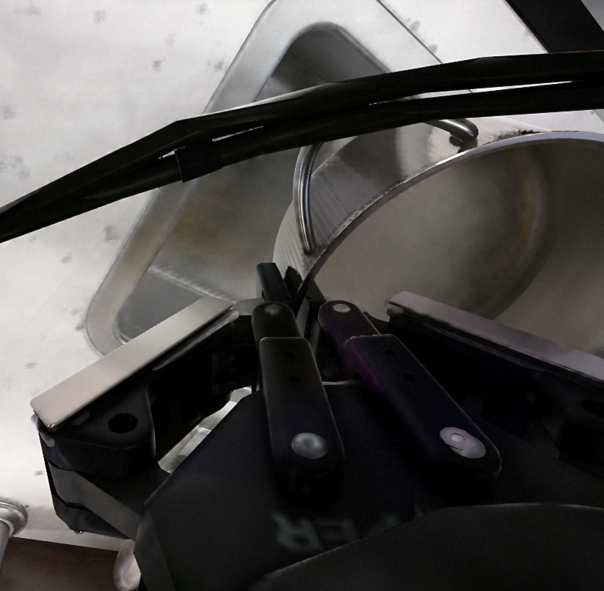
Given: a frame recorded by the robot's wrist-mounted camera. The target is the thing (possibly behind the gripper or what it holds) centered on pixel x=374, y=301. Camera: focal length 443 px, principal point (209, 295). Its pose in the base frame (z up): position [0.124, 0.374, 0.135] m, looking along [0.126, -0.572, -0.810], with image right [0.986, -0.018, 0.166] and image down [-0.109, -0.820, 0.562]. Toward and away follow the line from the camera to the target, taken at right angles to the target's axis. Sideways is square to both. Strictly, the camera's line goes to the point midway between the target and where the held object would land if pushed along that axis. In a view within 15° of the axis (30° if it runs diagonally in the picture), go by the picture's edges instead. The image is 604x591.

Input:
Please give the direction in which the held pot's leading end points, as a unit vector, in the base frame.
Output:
[0.10, 0.01, -0.99]

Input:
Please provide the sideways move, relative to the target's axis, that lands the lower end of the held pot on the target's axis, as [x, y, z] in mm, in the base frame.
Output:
[0.7, -40.0, 0.0]

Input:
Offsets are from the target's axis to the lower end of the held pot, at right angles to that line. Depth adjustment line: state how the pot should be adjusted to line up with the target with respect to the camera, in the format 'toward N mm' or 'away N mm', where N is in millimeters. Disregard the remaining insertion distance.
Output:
away 29 mm

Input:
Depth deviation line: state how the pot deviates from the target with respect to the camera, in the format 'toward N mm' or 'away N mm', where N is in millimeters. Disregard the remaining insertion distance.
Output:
toward 29 mm

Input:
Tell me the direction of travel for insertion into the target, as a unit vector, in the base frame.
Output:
[0.00, 0.00, -1.00]

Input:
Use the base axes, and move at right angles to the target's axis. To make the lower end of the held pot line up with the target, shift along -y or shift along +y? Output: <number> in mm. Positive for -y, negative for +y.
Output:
40

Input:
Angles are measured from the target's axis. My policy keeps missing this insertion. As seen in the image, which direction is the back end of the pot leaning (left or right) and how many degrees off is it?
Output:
Left, 5 degrees

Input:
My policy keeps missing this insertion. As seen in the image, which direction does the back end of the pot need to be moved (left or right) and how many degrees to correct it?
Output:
Right, 5 degrees
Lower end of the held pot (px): (400, 242)
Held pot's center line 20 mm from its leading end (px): (420, 265)
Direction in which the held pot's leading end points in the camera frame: [-0.06, -0.58, 0.81]
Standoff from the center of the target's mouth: 10 mm
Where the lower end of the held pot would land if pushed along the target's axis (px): (389, 232)
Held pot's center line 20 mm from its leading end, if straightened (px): (425, 264)
